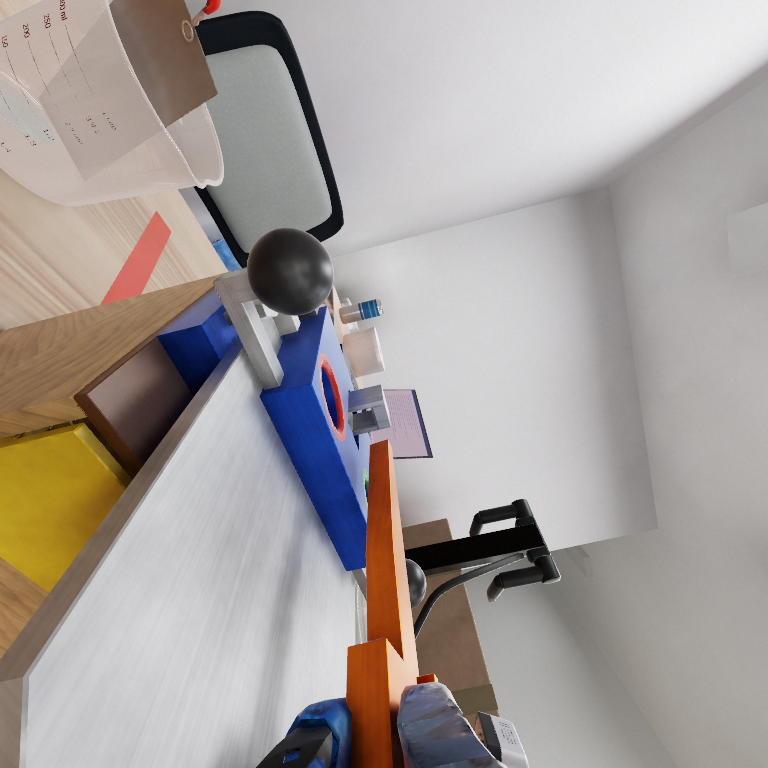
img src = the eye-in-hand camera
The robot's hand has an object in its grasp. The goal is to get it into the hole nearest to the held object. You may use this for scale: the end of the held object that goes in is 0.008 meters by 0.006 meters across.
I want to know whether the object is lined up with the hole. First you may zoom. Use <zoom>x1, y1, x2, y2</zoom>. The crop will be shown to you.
<zoom>310, 390, 430, 510</zoom>
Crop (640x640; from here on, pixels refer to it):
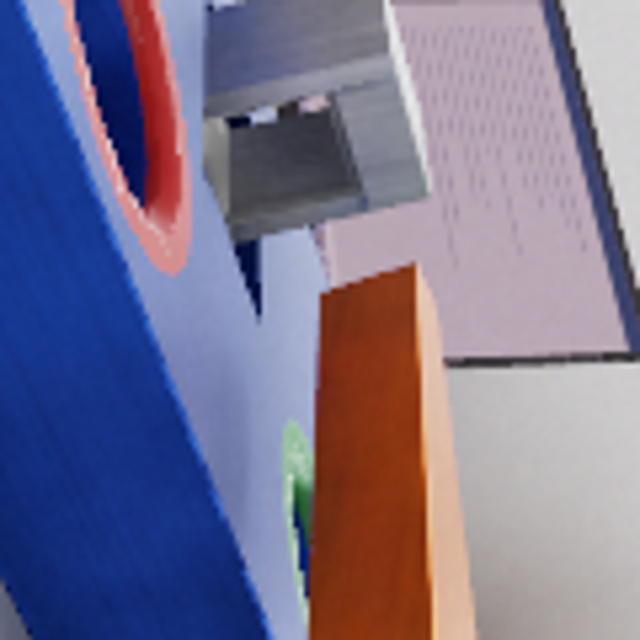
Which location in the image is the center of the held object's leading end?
(377, 298)
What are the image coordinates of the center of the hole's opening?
(276, 158)
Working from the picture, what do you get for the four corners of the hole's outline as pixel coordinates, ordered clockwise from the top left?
(196, 127), (326, 97), (353, 188), (227, 217)
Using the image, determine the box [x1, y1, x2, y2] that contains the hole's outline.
[196, 97, 353, 217]
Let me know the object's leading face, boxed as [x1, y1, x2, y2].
[316, 257, 437, 337]
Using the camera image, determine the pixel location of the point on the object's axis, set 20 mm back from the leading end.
(392, 491)
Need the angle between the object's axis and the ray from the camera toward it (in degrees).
40.1
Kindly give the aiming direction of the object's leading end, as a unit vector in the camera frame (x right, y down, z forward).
[-0.06, -0.50, 0.86]
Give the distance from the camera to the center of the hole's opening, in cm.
16.1 cm
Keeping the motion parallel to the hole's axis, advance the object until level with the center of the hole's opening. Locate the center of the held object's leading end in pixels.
(361, 147)
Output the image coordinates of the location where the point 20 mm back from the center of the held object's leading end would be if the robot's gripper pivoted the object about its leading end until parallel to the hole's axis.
(397, 492)
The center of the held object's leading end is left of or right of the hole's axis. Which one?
Right
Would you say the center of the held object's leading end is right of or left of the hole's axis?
Right
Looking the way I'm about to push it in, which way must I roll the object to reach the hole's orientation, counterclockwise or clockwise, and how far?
Clockwise, 7.2°.
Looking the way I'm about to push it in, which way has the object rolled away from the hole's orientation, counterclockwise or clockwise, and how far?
Counterclockwise, 7.2°.
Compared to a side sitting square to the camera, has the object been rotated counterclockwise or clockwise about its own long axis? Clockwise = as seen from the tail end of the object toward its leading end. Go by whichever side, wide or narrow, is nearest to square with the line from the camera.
Counterclockwise
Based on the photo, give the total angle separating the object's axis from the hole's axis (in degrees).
1.0
